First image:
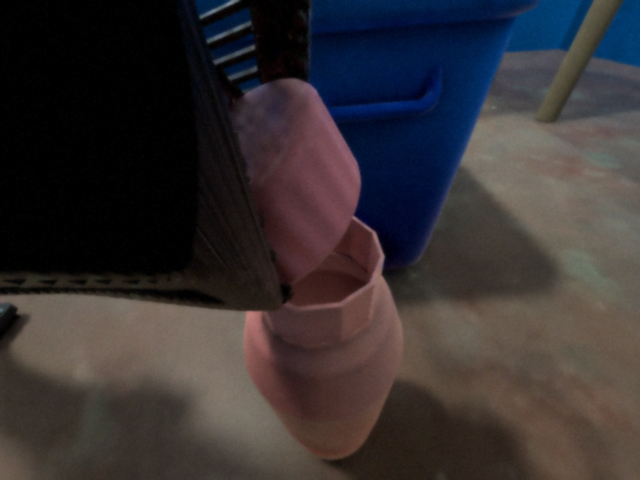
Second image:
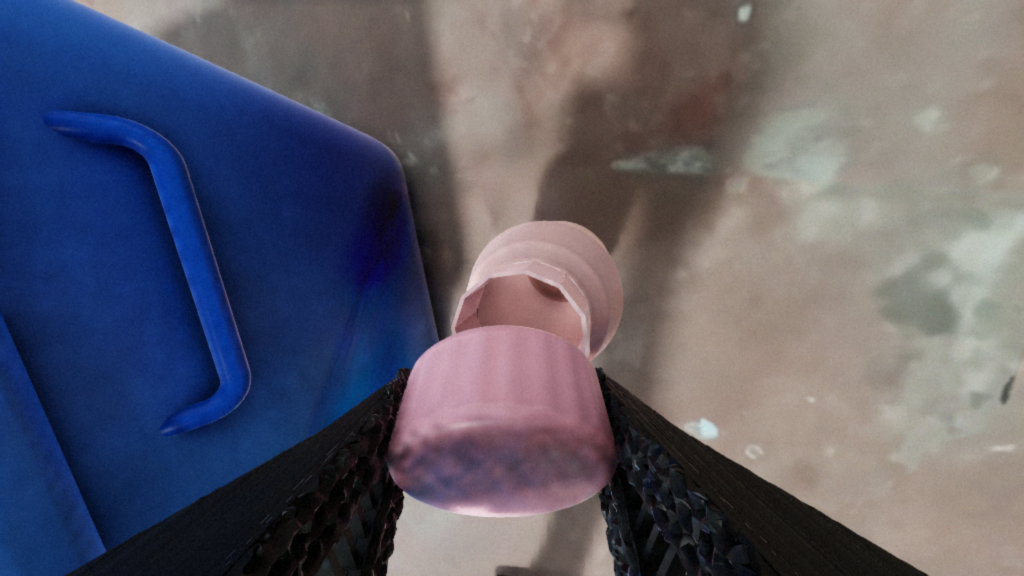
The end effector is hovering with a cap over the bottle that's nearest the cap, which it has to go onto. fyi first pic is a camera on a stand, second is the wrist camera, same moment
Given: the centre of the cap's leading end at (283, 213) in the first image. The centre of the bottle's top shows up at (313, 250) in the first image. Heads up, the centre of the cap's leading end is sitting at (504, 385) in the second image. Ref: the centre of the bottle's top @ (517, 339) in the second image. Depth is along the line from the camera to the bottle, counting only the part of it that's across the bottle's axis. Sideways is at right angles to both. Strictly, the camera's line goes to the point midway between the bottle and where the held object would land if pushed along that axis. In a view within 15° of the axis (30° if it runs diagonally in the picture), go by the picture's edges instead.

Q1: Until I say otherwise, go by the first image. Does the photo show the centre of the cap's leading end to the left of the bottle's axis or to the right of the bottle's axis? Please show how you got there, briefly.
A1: Leading end at (283, 213), bottle at (313, 250)
Gap along the axis ≈ 15.8 mm
Pushed straight on, it lands at (290, 249)
Its miss has a component of 23.2 px to the left
Scale that way ≈ 2.85 px/mm
Offset = 23.2 / 2.85 = 8.1 mm
So: left
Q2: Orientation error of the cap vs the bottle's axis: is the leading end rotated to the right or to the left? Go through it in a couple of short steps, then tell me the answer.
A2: Leading end at (283, 213)
10 mm back along its center line: (261, 193)
If it were straight, that would be at (277, 185)
The difference has a component of 17.1 px to the left
At about 3.57 px/mm, that's 17.1 / 3.57 = 4.8 mm
Its rear end leans asin(4.8 / 10) = 29° that way, so its leading end points to the right
So: right
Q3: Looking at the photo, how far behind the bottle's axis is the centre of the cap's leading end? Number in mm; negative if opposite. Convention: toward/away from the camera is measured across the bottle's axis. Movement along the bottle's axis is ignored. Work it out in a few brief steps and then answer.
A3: The first image: leading end at (283, 213), bottle at (313, 250)
The second image: leading end at (504, 385), bottle at (517, 339)
Let g be the gap along the axis, d the offset away from the first image's camera, and s the offset to the right in the first image
s ≈ -8.1 mm
In the first image it looks 12.4 mm out along the axis: 0.7 g + 0.71 d + 0.05 s = 12.4
In the second image it looks 3.9 mm across the axis (right is positive): -0.72 d - 0.69 s = 3.9
Solving: g = 15.9 mm, d = 2.3 mm
So: 2.3
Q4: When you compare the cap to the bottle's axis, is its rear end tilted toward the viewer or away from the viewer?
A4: toward
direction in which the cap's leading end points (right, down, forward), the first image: [0.50, 0.48, 0.72]
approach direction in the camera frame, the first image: [0.06, 0.72, 0.69]
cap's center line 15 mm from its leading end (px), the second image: (503, 435)
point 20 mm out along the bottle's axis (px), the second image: (501, 365)
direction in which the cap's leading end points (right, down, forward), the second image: [-0.01, -0.61, 0.79]
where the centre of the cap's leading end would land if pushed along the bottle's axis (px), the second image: (516, 362)
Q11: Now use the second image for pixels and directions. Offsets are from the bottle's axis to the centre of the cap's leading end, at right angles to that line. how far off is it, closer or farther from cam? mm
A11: farther, 7.7 mm
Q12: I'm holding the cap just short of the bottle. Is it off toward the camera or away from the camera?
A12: It's off away from the camera.
